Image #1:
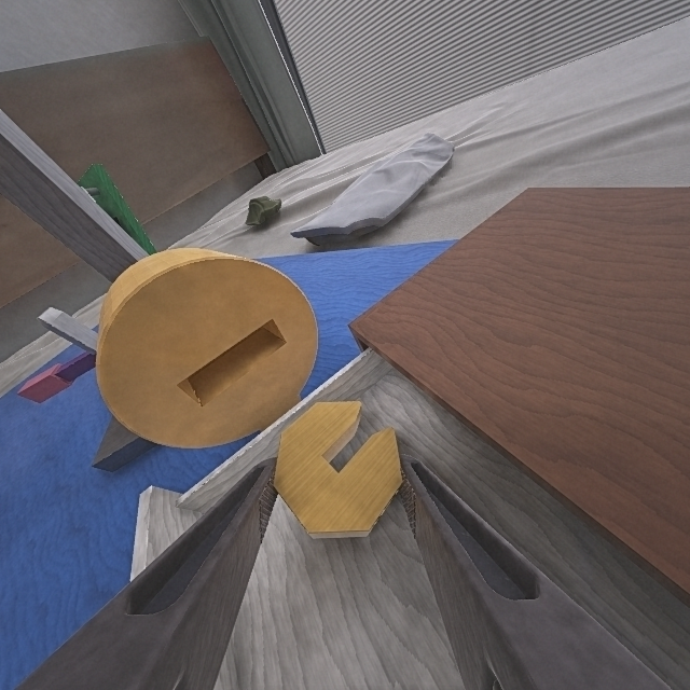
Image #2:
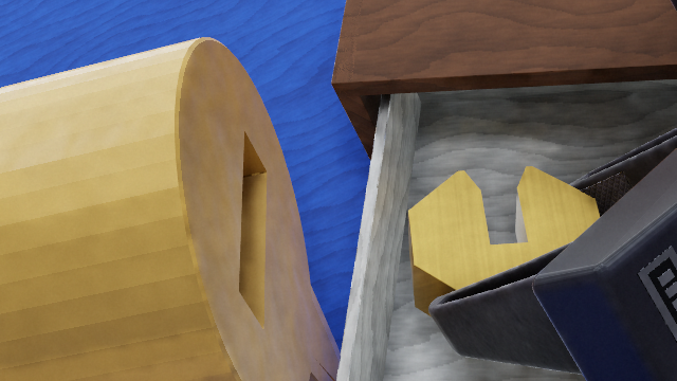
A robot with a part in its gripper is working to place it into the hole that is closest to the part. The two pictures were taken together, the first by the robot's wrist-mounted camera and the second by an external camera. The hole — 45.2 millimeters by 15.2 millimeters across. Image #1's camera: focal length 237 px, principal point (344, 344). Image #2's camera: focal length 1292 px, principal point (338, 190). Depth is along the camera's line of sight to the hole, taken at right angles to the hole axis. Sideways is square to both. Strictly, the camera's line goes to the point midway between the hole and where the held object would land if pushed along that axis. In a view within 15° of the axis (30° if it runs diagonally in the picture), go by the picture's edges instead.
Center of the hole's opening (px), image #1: (238, 361)
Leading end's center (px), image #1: (301, 424)
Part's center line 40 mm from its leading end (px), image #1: (375, 499)
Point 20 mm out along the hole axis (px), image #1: (258, 380)
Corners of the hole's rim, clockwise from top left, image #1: (176, 385), (272, 318), (286, 342), (202, 407)
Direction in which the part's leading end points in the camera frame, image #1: [-0.73, -0.49, 0.48]
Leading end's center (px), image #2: (411, 258)
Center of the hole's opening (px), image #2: (253, 227)
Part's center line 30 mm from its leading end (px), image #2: (540, 250)
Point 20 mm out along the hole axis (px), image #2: (339, 208)
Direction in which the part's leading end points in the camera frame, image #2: [-1.00, 0.07, 0.02]
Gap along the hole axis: 29.6 mm
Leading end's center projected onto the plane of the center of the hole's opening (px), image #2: (290, 282)
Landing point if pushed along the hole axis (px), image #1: (270, 392)
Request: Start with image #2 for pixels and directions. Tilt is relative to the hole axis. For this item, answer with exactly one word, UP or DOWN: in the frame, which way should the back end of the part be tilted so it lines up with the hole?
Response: UP
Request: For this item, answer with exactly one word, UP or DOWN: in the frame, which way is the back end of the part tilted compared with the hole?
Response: DOWN
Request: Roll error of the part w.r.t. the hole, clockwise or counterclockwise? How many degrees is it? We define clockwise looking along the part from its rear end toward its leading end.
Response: Clockwise, 8°
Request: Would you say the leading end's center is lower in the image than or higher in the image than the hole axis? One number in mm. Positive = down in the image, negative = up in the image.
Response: 14.2
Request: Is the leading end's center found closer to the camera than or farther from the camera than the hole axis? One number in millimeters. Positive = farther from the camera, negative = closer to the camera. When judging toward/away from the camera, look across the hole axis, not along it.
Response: 21.1
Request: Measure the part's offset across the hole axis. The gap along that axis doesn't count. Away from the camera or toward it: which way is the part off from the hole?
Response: away
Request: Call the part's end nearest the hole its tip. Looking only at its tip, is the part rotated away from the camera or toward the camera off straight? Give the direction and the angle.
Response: Toward the camera, 12°
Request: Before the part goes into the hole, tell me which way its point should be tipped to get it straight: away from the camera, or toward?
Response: Away
